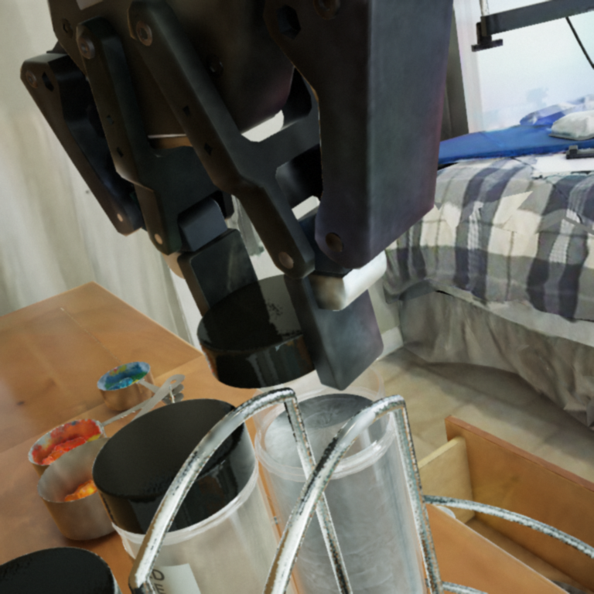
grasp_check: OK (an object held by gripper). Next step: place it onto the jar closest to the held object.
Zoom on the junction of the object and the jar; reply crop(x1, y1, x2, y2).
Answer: crop(170, 240, 460, 530)
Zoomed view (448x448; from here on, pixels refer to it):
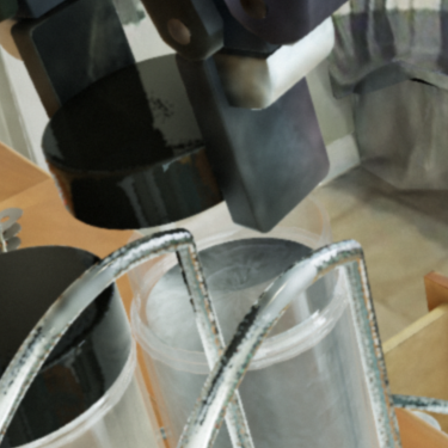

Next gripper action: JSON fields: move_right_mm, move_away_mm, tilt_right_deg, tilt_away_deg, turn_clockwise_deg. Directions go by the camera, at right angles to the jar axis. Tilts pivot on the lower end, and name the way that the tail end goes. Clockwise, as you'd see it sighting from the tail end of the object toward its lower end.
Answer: {"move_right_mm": 7.2, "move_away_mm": -12.0, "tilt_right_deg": 4, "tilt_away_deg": 5, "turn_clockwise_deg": 0}
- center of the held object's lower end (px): (167, 159)
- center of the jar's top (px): (224, 234)
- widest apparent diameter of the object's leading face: 225 px
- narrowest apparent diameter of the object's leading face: 113 px
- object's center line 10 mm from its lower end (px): (152, 117)
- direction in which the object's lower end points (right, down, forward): [0.28, 0.85, 0.45]

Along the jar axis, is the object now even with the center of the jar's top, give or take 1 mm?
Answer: no
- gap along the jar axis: 12.6 mm
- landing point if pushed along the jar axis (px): (182, 213)
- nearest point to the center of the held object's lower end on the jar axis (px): (210, 177)
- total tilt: 6°
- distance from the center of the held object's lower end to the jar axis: 14.0 mm
